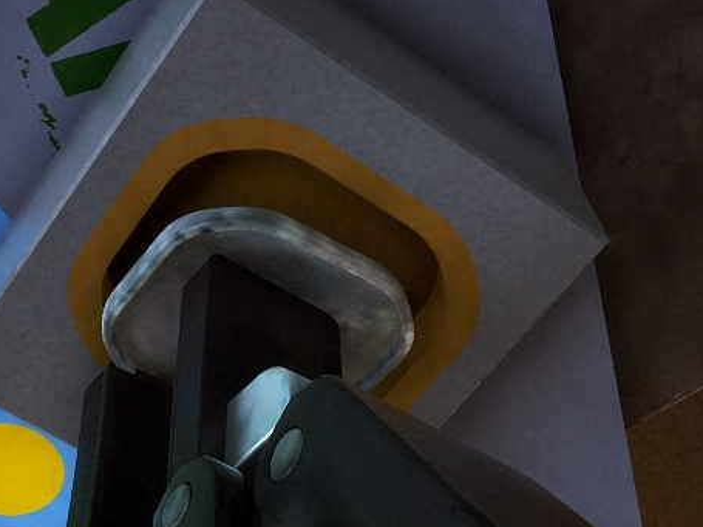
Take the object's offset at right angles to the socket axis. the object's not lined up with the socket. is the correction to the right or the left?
to the right
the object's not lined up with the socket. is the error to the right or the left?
to the left
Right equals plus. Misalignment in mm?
-2.5 mm
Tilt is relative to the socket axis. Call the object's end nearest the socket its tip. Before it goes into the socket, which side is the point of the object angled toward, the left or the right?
It's angled toward the left.
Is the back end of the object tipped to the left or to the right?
right
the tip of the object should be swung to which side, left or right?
right
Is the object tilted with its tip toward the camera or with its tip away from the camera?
It's tilted 13° with its tip toward the camera.
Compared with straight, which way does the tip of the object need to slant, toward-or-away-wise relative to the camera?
Away from the camera
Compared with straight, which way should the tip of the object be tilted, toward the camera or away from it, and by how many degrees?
Away from the camera, 13°
